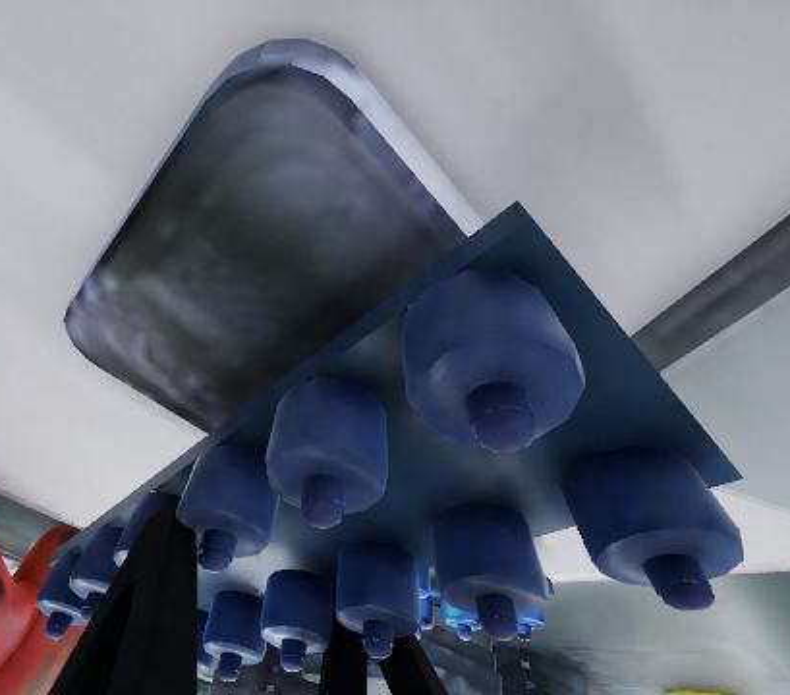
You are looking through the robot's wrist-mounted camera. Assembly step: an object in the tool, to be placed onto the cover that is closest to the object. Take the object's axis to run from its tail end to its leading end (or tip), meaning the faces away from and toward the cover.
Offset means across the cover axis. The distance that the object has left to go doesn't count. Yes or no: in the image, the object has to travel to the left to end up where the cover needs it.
Yes

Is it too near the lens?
No

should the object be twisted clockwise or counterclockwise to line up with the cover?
clockwise

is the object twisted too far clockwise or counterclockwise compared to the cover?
counterclockwise

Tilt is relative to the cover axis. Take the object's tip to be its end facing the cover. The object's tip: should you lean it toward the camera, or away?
toward

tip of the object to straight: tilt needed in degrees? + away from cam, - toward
-7°
